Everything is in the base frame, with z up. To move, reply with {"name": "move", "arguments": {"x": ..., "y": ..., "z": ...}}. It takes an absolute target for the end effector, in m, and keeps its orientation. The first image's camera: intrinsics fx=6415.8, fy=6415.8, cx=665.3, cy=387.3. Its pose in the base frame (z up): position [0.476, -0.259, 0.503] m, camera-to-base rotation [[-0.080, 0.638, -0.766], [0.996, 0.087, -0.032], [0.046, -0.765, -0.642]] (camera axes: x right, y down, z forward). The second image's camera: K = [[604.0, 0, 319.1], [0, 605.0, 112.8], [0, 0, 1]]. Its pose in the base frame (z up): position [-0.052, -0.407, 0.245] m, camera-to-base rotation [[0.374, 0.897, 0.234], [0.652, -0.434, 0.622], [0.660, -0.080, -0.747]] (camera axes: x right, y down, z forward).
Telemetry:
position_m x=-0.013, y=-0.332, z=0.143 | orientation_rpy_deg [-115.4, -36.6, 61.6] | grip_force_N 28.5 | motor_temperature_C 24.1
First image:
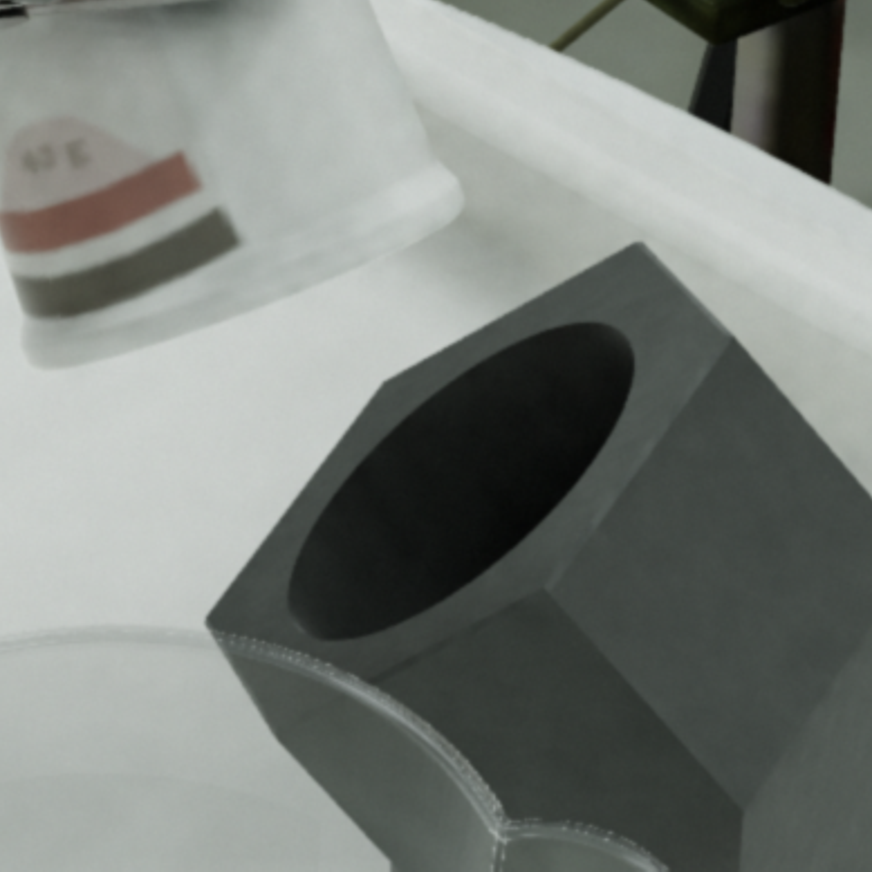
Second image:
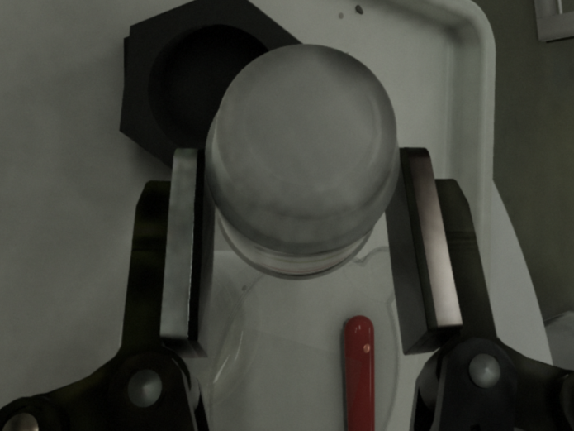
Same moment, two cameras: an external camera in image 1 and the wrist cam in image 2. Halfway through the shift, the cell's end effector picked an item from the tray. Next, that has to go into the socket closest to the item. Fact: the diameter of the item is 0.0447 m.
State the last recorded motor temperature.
24.1 C
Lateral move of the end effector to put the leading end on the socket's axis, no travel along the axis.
{"name": "move", "arguments": {"x": -0.045, "y": -0.342, "z": 0.130}}
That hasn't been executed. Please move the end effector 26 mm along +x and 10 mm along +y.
{"name": "move", "arguments": {"x": 0.013, "y": -0.322, "z": 0.143}}
